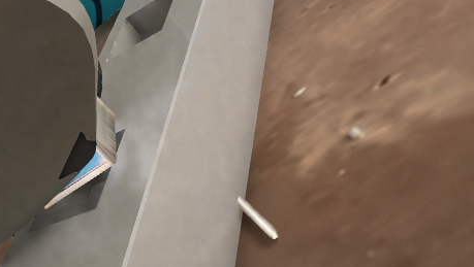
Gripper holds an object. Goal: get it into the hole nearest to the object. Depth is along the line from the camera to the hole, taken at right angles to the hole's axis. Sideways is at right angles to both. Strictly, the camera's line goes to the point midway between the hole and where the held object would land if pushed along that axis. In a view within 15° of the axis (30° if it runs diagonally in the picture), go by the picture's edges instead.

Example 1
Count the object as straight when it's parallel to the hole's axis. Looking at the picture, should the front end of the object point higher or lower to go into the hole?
higher

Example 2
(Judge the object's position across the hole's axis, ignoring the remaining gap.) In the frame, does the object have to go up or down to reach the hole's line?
It has to go down in the frame.

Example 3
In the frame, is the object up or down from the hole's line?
It's up from the line in the frame.

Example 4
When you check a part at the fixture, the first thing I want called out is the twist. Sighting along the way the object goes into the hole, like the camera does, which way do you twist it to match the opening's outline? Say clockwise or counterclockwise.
clockwise

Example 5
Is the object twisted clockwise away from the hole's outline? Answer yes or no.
No
